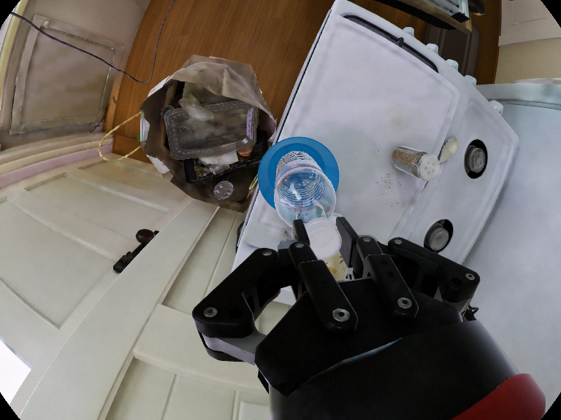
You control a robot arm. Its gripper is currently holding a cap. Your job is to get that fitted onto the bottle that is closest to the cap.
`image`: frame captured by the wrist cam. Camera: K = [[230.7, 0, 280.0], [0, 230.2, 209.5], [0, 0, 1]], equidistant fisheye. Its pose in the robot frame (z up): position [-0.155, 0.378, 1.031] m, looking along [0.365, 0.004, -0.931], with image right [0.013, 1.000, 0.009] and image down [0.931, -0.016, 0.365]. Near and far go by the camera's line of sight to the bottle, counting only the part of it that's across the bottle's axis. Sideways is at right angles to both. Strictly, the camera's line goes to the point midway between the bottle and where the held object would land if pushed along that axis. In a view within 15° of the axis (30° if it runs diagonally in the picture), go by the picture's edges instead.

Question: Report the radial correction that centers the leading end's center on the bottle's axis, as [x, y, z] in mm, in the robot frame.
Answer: [-4.0, -3.6, 0.0]
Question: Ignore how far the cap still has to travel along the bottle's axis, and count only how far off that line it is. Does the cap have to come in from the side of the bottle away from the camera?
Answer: Yes
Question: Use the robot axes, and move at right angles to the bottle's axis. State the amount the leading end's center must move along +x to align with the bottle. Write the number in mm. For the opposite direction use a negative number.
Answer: -4.0
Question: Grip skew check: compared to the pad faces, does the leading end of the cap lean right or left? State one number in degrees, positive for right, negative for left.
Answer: 0
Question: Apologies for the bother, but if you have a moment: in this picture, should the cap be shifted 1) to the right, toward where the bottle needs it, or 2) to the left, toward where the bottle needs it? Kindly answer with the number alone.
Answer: 2
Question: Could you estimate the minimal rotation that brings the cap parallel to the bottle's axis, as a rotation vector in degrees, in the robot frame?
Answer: [2, 1, 0]
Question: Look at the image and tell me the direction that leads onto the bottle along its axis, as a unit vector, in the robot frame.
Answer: [0.00, 0.00, -1.00]
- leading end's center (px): (319, 234)
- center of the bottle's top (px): (311, 219)
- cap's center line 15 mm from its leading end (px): (323, 244)
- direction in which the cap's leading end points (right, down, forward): [-0.04, -0.36, 0.93]
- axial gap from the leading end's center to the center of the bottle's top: 20.5 mm
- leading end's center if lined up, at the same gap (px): (315, 230)
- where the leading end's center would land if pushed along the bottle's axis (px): (315, 223)
